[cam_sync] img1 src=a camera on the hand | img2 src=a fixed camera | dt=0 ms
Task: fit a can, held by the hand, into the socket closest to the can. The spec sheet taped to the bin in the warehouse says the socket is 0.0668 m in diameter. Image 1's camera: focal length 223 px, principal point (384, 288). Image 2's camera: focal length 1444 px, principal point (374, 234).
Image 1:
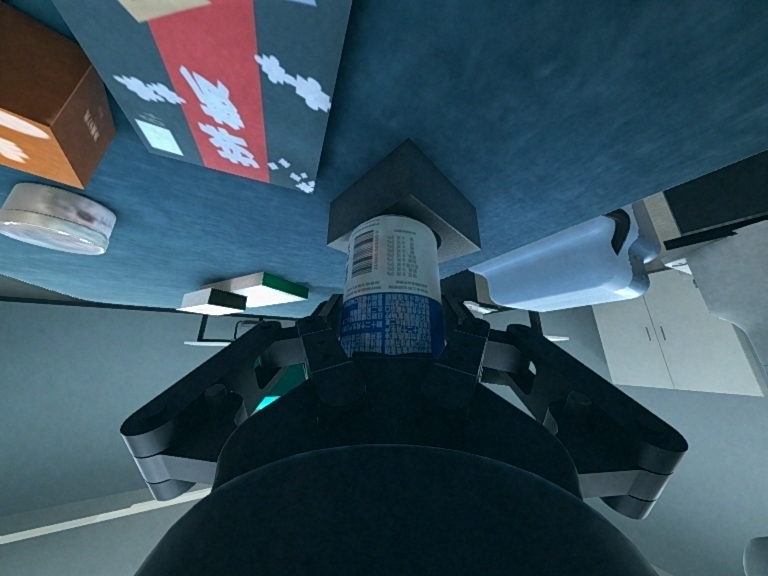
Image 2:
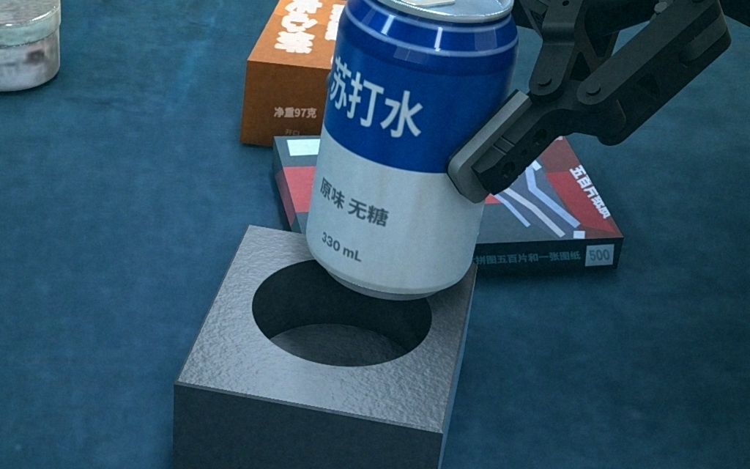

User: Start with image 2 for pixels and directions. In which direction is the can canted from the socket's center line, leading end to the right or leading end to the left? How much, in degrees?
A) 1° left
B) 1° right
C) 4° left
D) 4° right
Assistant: C
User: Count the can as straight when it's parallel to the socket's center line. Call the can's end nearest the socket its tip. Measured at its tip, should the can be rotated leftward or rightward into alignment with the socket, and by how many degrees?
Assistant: Rightward, 4°
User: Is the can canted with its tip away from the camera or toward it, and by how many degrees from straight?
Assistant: Tip toward the camera, 4°
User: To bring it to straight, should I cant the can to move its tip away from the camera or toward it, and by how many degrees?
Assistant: Tip away from the camera, 4°
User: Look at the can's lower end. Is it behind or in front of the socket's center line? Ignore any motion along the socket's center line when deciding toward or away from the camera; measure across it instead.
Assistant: Behind
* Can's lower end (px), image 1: (392, 235)
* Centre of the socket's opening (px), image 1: (402, 245)
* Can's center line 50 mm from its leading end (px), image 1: (391, 298)
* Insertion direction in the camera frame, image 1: [0.00, -0.96, 0.29]
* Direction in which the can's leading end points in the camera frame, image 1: [0.02, -0.93, 0.38]
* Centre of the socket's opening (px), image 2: (342, 309)
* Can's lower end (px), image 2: (384, 266)
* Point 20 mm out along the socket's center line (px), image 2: (346, 265)
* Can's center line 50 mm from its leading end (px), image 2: (406, 150)
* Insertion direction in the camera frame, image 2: [-0.09, 0.83, 0.55]
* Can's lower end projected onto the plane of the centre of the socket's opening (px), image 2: (383, 277)
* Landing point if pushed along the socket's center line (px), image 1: (392, 229)
